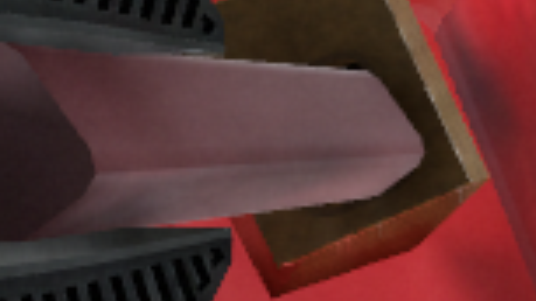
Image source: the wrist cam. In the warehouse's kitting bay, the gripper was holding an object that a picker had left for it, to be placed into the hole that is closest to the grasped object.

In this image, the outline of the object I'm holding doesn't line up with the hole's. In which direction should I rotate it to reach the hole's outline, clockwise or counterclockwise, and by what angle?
Clockwise, 12°.
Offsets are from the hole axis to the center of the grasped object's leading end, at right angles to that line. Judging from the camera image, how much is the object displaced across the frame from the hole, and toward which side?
6 mm toward the right
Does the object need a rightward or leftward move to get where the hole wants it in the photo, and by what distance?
Leftward, 6 mm
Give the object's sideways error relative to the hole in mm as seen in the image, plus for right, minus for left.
+6 mm
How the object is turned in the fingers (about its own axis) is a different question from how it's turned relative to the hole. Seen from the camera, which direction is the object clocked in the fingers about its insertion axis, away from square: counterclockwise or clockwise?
counterclockwise
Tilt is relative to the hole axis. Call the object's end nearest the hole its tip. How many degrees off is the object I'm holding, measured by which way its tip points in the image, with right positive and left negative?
6°
